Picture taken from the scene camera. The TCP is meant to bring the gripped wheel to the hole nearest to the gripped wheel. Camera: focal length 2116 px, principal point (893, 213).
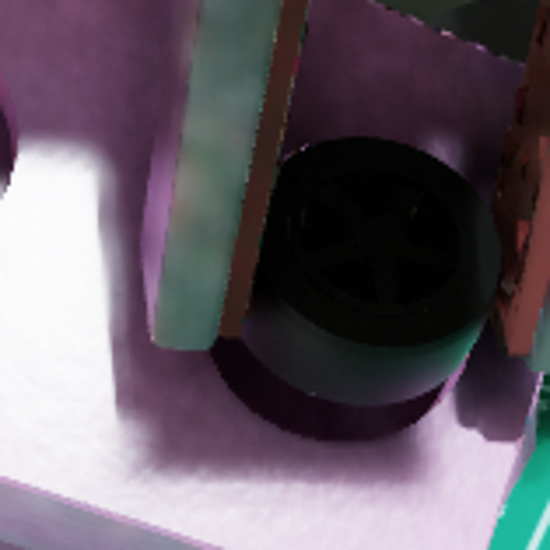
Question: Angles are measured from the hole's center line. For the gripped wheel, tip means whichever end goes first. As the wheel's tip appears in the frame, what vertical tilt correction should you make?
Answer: Tip tilted up
